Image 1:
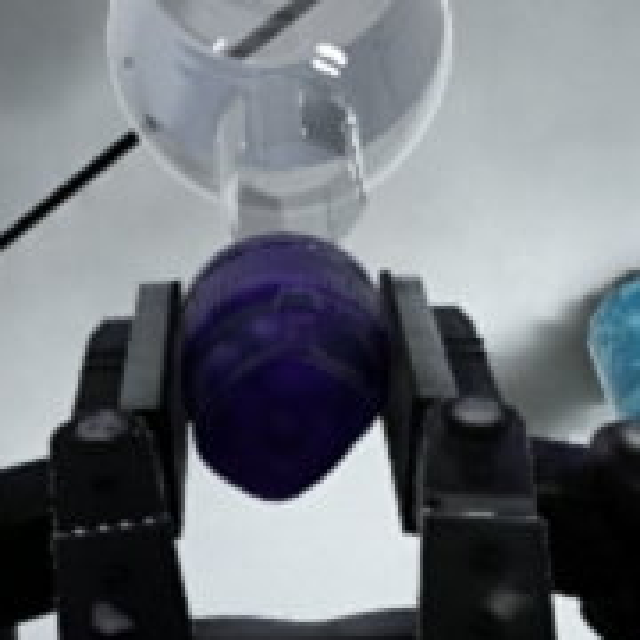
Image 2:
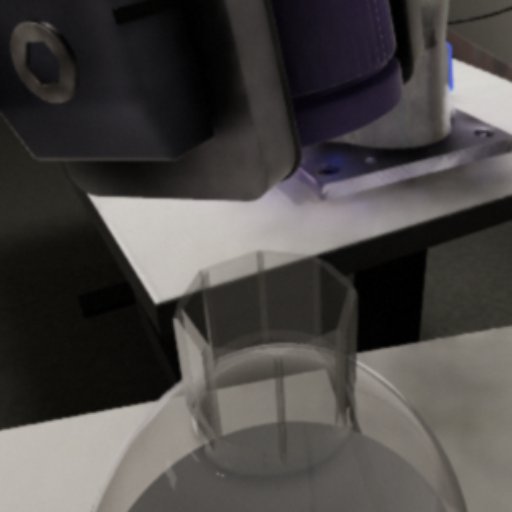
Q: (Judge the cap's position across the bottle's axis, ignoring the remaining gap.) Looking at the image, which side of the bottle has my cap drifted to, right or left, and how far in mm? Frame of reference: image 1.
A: Left, 2.8 mm

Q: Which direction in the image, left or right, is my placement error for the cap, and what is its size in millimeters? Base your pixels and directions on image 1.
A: Left, 2.8 mm

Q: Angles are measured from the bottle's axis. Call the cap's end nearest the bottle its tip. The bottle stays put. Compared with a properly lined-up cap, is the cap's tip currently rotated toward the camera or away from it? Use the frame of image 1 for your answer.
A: The tip is rotated 11° away from the camera.

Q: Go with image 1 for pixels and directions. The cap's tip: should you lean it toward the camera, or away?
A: toward

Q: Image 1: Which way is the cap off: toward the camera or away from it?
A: Away from the camera, 3.1 mm.

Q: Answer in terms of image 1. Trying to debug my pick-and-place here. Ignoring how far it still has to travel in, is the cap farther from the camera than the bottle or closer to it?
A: Farther
